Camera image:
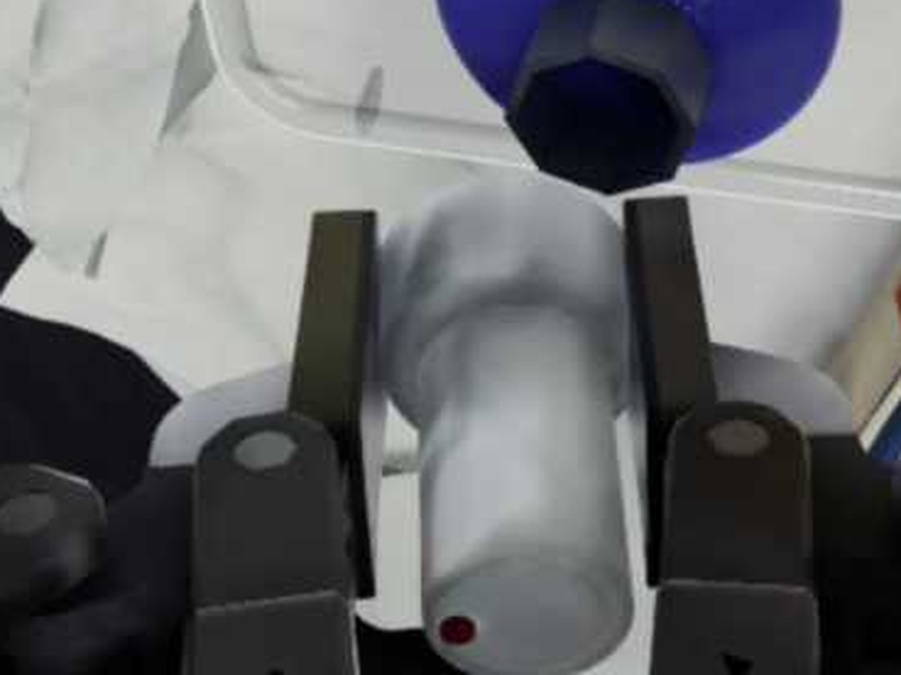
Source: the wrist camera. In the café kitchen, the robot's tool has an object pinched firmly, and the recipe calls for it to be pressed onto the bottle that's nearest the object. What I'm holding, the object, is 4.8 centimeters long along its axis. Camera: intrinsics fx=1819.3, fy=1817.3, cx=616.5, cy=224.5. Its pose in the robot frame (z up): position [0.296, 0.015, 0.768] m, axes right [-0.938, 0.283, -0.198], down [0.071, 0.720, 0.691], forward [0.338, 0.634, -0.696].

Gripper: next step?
Swing the object's tail end 12° left and 10° away from the camera, pivoting on its leading end. Move the object 4.5 mm right and 4.7 mm towards the camera. Then slide it straight on.
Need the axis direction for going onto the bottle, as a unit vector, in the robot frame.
[0.00, 0.00, -1.00]
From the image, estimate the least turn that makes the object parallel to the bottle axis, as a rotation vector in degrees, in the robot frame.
[-2, 16, 0]
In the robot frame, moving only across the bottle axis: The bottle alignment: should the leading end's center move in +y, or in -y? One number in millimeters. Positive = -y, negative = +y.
1.7
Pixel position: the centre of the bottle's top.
x=598, y=123
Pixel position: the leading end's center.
x=506, y=276
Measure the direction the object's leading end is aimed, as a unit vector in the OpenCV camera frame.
[-0.05, -0.62, 0.78]
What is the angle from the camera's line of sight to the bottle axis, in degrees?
43°
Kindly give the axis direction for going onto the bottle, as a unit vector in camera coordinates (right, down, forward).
[0.20, -0.69, 0.70]
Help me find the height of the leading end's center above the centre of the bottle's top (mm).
22.4 mm
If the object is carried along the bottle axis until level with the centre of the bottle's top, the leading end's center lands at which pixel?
x=552, y=139
